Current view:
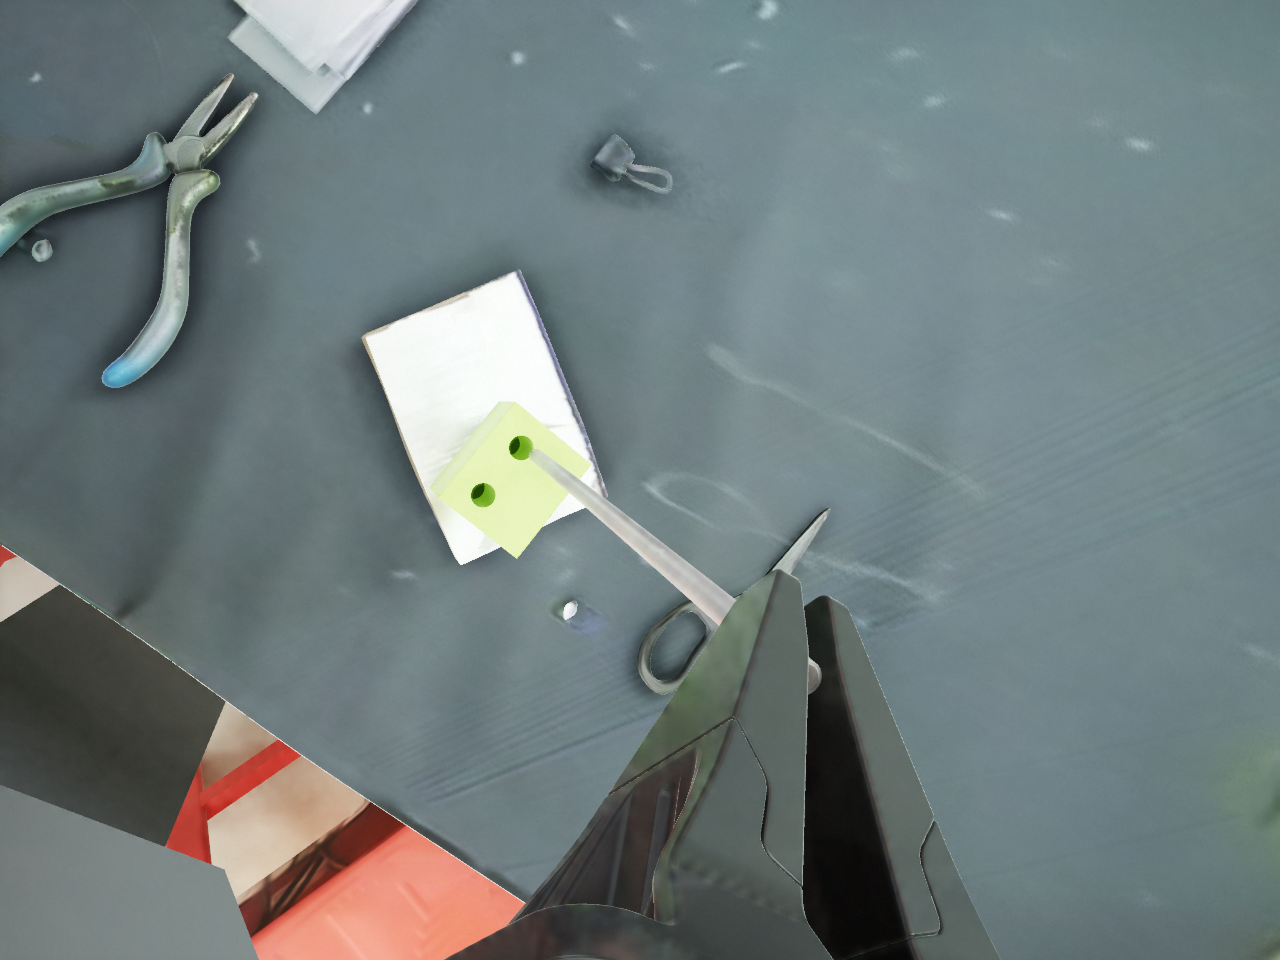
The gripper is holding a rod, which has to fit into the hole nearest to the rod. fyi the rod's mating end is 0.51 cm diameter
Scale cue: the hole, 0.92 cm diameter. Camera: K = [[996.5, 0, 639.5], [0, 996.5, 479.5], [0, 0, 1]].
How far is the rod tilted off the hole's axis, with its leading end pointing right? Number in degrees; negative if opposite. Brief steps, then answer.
Leading end at x=535, y=455
50 mm back along its center line: x=560, y=476
If it were straight, that would be at x=564, y=464
The difference has a component of 3.2 px left
At about 3.18 px/mm, that's 3.2 / 3.18 = 1.0 mm
Its rear end leans asin(1.0 / 50) = 1° that way, so its leading end points right
Answer: +1
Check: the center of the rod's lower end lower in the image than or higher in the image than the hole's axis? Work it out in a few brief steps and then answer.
Leading end at x=535, y=455, hole at x=521, y=447
Gap along the axis ≈ 11.3 mm
Pushed straight in, it lands at x=530, y=453
Its miss has a component of 5.9 px toward the bottom of the picture
Scale that way ≈ 2.72 px/mm
Offset = 5.9 / 2.72 = 2.2 mm
Answer: Lower
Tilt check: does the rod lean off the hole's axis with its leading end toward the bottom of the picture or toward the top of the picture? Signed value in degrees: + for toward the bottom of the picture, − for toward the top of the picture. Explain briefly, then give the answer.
Leading end at x=535, y=455
50 mm back along its center line: x=560, y=476
If it were straight, that would be at x=564, y=464
The difference has a component of 11.8 px toward the bottom of the picture
At about 3.22 px/mm, that's 11.8 / 3.22 = 3.7 mm
Its rear end leans asin(3.7 / 50) = 4° that way, so its leading end points toward the top of the picture
Answer: -4
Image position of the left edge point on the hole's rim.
x=508, y=448
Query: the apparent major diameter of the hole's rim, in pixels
25 px
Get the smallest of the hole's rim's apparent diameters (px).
24 px
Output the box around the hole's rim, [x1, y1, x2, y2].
[508, 435, 533, 460]
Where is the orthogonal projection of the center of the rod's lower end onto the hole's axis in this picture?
x=526, y=449
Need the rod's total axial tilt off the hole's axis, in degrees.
4°
